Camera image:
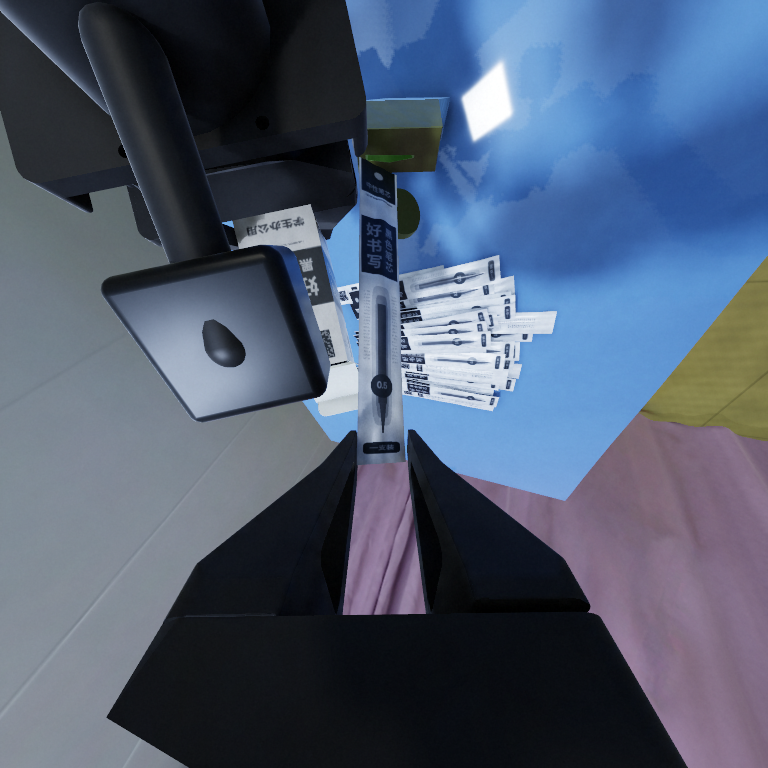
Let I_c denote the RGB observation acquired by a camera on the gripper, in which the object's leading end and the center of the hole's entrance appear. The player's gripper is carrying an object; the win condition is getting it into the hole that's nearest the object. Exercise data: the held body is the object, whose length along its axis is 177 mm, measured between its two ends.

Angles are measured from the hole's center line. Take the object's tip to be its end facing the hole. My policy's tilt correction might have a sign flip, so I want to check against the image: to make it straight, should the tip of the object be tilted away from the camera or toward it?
The tip should be tilted away from the camera.
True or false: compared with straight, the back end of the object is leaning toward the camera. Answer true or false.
false
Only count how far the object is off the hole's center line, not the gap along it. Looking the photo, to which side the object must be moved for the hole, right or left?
Right
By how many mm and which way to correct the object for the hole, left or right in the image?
7 mm right
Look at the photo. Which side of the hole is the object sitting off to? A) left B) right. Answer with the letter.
A
